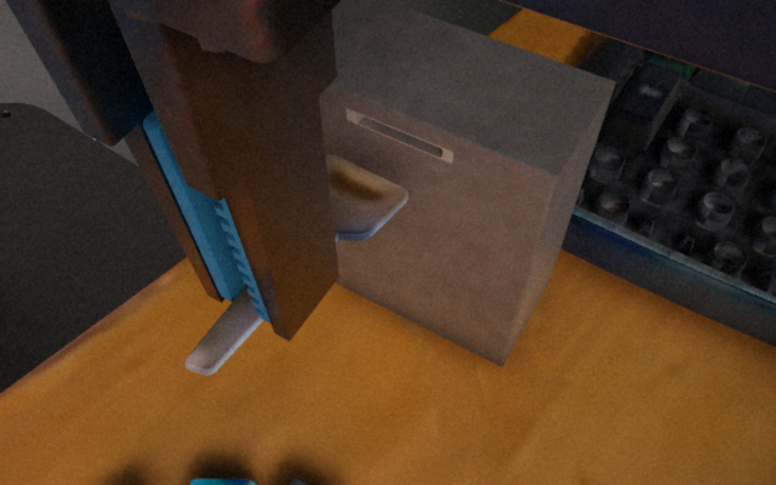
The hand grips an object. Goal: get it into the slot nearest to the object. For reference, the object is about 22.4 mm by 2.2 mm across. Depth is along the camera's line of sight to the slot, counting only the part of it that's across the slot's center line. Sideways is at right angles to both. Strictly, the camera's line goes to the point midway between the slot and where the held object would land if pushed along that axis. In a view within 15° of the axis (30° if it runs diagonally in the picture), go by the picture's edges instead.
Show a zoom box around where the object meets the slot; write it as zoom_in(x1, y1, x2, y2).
zoom_in(60, 30, 500, 470)
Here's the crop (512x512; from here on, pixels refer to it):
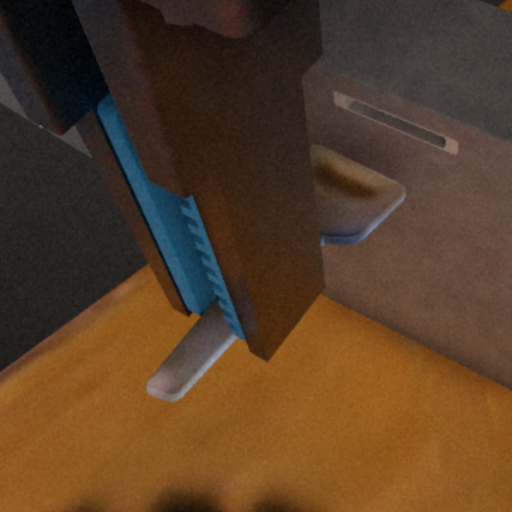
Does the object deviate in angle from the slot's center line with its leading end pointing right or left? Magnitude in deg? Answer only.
1 degree right
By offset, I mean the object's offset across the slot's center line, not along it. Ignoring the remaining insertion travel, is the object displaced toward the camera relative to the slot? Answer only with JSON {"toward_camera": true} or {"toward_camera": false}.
{"toward_camera": false}
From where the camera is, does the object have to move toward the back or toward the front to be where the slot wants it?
front
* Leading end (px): (360, 165)
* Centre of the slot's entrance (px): (394, 122)
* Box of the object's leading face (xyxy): [314, 142, 408, 188]
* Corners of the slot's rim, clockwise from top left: (345, 96), (446, 138), (444, 149), (345, 107)
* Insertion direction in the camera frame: [0.51, -0.67, 0.55]
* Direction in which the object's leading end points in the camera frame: [0.52, -0.65, 0.56]
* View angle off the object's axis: 53 degrees
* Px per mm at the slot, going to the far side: 3.2
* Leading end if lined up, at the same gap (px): (362, 160)
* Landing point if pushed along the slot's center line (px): (392, 127)
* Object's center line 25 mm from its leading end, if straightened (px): (287, 251)
